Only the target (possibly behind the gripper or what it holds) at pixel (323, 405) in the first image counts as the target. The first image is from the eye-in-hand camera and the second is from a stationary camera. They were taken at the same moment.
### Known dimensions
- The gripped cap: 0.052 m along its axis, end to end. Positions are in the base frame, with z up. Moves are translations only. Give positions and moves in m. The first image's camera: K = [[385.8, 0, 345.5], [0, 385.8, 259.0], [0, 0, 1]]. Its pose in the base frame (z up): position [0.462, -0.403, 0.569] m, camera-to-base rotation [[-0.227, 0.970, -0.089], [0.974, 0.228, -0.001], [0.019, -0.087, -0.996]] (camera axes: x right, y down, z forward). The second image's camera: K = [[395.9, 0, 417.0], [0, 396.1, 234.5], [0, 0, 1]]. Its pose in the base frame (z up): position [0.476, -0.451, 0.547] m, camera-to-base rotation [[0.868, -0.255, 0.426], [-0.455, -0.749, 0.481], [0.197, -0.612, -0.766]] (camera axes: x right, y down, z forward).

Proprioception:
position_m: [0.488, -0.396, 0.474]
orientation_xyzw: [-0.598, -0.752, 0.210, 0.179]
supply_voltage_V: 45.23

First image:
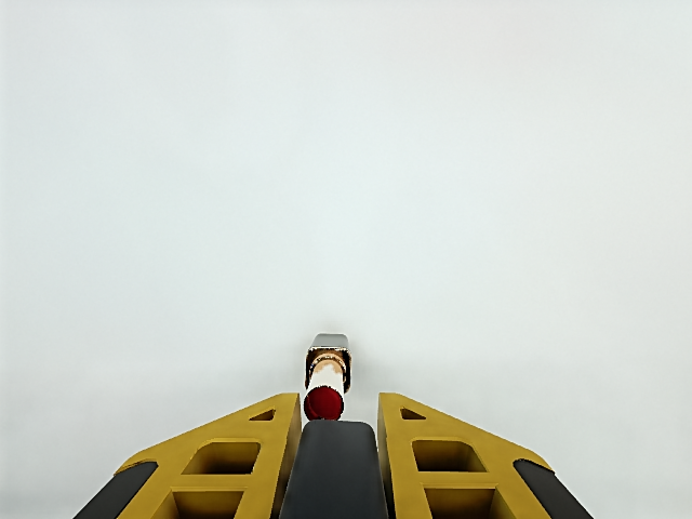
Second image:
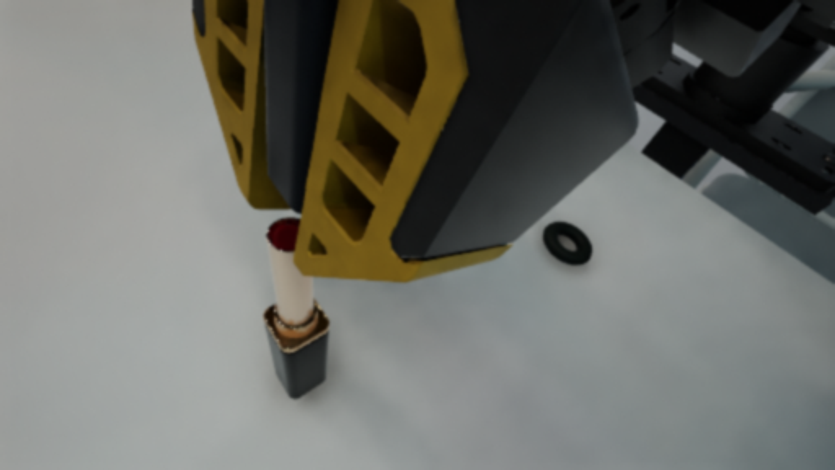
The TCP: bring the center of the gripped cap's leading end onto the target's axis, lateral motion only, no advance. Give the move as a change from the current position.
[-0.007, -0.005, 0.000]
